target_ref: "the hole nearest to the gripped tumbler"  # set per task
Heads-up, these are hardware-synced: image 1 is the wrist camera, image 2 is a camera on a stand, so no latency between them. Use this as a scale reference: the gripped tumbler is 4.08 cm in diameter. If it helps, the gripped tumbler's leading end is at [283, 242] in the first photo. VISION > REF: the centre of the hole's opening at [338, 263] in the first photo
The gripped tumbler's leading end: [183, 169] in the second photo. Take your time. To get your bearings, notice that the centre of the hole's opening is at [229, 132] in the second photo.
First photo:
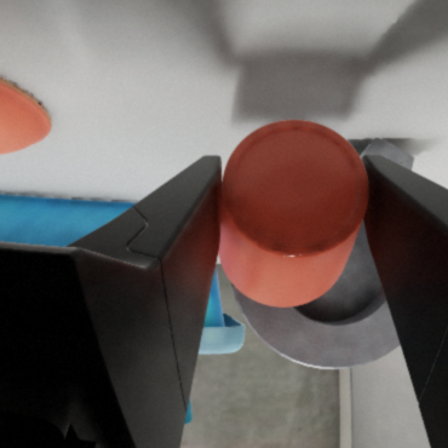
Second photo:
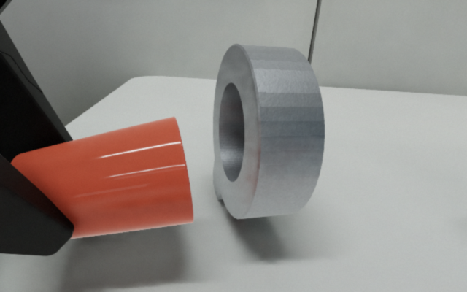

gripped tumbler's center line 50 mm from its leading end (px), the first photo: [295, 188]
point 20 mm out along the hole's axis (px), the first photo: [350, 260]
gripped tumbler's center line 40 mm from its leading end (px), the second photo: [70, 190]
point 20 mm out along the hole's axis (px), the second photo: [186, 133]
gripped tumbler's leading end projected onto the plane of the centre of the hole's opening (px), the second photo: [241, 166]
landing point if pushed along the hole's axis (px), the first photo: [278, 248]

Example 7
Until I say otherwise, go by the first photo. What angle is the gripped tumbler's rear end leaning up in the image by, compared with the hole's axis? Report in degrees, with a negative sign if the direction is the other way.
8.0

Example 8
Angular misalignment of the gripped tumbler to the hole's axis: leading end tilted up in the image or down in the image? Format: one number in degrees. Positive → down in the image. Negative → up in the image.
8.0

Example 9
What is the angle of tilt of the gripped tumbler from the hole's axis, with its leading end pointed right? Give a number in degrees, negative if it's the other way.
1.7

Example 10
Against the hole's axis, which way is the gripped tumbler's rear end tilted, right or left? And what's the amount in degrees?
left, 1.7°

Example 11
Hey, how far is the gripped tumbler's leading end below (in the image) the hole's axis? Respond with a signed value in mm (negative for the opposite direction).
-6

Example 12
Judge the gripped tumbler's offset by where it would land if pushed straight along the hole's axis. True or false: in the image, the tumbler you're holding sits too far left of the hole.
True

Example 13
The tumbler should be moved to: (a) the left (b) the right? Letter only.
b

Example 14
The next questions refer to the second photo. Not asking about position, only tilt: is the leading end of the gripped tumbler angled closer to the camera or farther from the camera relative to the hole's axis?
closer

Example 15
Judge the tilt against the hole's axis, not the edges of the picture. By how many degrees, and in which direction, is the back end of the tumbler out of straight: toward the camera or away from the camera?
1.8°, away from the camera

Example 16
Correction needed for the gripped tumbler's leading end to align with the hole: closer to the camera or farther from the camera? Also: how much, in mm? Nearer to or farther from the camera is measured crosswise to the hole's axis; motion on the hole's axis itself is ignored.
farther, 17 mm

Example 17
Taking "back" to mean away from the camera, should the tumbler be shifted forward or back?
back
